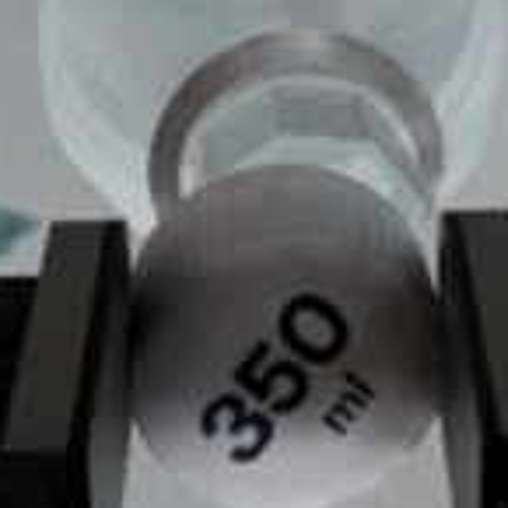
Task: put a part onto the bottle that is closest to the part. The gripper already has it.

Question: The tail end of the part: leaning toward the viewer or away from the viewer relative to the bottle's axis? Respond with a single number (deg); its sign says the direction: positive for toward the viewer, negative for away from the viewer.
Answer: 3
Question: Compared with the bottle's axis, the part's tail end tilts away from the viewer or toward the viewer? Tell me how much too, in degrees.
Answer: 3 degrees toward
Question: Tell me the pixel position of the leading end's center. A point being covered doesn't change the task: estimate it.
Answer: (279, 300)
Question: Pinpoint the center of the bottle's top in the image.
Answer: (309, 236)
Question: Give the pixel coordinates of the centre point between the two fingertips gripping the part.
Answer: (286, 338)
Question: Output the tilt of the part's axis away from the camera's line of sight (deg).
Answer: 30
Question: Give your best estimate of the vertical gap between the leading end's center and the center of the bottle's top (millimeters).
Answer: 10.2
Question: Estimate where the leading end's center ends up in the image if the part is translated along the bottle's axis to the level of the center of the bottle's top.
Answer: (272, 245)
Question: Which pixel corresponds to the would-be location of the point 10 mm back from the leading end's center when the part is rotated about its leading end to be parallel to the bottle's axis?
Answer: (287, 359)
